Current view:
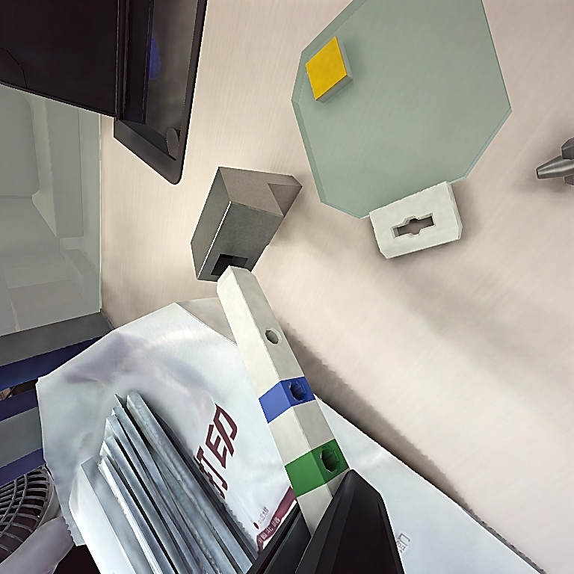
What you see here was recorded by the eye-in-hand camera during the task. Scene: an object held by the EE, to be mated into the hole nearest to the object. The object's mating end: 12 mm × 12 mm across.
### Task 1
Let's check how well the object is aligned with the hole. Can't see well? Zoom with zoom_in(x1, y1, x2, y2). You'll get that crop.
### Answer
zoom_in(180, 220, 310, 350)
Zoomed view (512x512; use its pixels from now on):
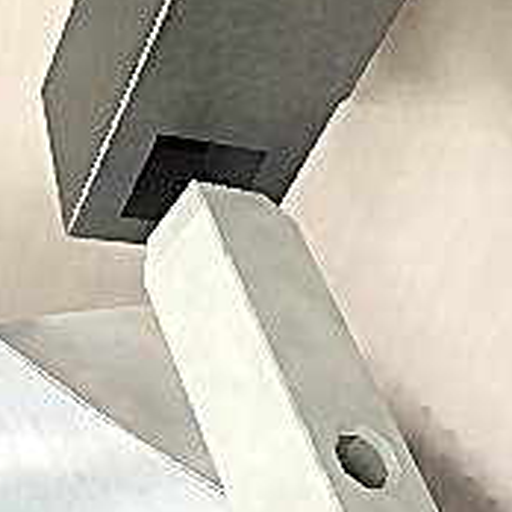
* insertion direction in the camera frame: [-0.31, -0.75, 0.59]
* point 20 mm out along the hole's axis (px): (232, 326)
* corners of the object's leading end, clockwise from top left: (190, 175), (268, 191), (218, 252), (141, 240)
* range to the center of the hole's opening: 12.6 cm
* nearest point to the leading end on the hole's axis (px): (206, 228)

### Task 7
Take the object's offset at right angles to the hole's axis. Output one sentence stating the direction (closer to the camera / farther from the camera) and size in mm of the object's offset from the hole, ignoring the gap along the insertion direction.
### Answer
The object is 1.9 mm closer to the camera.

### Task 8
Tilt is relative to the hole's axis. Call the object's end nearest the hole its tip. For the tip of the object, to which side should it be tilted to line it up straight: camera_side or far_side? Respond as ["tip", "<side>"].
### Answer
["tip", "far_side"]
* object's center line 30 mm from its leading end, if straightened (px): (271, 458)
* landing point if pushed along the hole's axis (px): (193, 171)
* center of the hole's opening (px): (194, 184)

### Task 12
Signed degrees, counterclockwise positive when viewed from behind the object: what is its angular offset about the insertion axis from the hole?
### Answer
-11

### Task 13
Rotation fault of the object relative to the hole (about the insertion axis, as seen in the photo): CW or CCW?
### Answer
CW
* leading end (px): (205, 215)

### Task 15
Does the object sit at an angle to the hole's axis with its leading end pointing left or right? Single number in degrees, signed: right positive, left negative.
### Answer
-7
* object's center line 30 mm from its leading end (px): (311, 456)
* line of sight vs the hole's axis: 47°
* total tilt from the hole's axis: 8°
